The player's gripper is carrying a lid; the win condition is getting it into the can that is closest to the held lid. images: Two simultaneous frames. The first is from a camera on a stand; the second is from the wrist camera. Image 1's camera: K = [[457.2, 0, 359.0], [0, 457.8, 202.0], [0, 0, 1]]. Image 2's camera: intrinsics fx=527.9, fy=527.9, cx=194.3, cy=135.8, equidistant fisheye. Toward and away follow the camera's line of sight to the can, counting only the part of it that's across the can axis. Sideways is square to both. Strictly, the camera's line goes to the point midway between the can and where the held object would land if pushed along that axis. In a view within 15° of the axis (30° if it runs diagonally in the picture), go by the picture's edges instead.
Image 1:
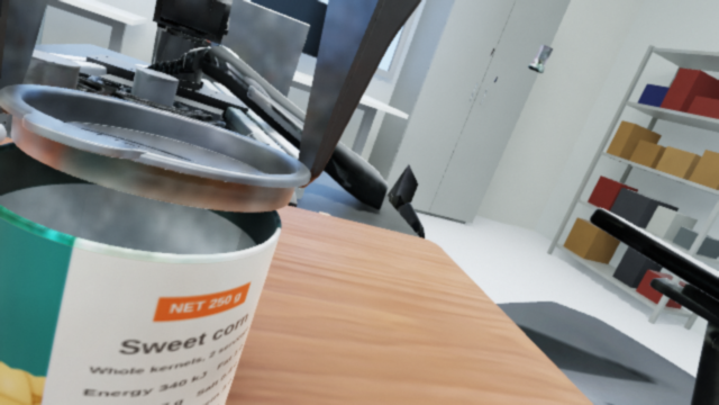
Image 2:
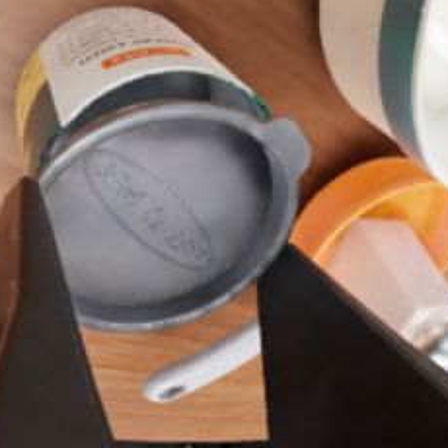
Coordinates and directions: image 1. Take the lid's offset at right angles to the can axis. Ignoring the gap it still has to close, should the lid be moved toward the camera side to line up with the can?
Yes

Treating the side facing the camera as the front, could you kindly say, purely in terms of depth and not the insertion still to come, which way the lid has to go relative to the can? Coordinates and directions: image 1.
Toward the front

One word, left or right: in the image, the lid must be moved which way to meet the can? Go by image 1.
left

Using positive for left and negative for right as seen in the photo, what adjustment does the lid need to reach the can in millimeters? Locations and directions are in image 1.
+2.7 mm

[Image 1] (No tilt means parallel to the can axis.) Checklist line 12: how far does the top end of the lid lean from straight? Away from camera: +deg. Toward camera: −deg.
4.4°

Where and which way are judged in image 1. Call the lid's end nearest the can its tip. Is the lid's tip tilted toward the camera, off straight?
Yes.

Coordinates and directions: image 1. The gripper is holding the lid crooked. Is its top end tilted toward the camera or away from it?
away
